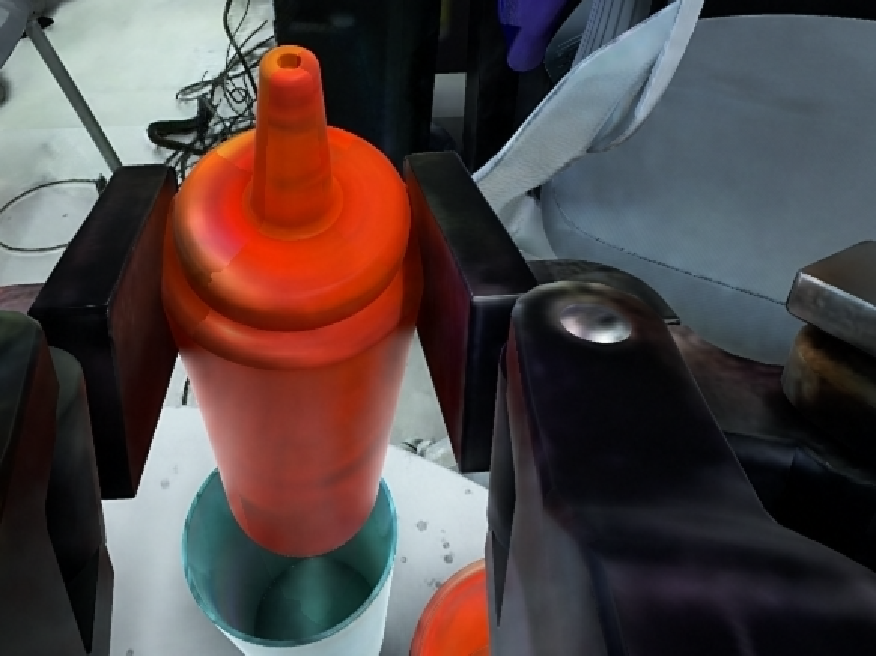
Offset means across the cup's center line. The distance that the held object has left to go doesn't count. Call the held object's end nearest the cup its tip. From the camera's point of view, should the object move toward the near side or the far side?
Toward the near side.

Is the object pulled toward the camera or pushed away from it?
pushed

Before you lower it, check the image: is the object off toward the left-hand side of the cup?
No

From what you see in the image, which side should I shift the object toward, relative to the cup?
The left

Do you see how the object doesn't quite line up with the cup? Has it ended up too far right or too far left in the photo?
It's ended up too far right.

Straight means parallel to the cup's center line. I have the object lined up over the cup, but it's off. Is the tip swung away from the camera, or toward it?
Away from the camera.

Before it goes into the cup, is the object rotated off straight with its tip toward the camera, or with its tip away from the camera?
It's rotated with its tip away from the camera.

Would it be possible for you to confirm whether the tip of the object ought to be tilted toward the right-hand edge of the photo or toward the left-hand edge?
It ought to be tilted toward the right-hand edge.

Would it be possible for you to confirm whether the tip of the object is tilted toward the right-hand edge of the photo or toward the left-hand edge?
It is tilted toward the left-hand edge.

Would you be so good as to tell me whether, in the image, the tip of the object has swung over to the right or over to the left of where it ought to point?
It has swung 3.5° over to the left.
